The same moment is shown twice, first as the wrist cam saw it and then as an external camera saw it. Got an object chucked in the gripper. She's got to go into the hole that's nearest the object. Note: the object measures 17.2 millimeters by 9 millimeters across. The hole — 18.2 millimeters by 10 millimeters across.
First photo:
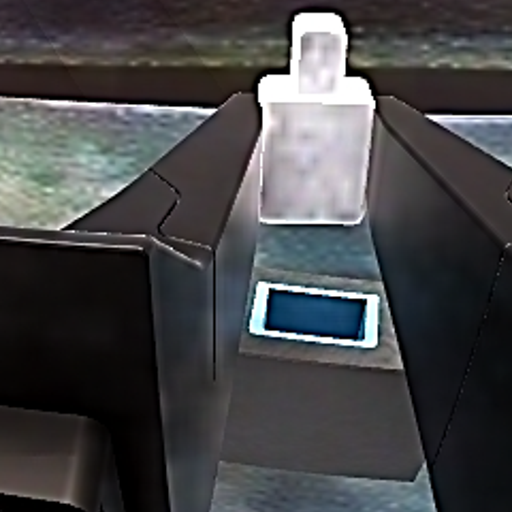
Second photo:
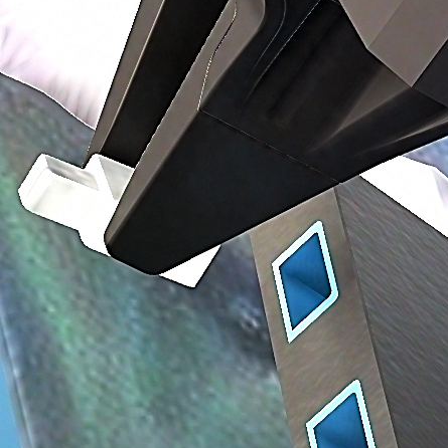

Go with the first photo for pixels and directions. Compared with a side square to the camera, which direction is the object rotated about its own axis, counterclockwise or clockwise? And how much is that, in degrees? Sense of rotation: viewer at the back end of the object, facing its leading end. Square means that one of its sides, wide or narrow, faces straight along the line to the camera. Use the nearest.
Counterclockwise, 5°
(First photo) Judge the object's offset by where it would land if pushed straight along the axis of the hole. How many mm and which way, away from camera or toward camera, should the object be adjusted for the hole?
3.0 mm toward the camera.
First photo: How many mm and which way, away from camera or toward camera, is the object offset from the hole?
3.0 mm away from the camera.
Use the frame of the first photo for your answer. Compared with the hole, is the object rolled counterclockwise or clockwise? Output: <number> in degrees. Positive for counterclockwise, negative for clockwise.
7
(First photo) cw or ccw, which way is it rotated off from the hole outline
ccw
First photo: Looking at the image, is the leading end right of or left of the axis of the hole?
Left
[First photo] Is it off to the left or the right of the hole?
left
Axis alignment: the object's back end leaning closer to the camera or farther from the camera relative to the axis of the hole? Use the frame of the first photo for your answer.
Farther
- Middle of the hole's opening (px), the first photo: [315, 314]
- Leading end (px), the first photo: [308, 211]
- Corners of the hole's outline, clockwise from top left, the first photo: [268, 287], [366, 299], [364, 341], [261, 329]
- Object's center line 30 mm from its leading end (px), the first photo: [319, 33]
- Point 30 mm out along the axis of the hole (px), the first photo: [335, 189]
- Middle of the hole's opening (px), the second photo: [304, 279]
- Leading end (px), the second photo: [199, 241]
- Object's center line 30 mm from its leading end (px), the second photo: [43, 179]
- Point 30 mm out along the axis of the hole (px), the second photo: [175, 193]
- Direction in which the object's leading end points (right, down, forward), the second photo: [0.79, 0.35, 0.50]
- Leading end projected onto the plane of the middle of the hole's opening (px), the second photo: [295, 304]
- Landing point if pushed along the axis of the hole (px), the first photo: [296, 299]
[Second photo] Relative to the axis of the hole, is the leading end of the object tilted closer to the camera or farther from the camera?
Closer
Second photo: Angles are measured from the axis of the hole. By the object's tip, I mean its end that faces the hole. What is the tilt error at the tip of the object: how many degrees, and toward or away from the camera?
2° toward the camera
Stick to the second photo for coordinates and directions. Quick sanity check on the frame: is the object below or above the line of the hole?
Below
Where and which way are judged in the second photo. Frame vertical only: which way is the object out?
Toward the bottom
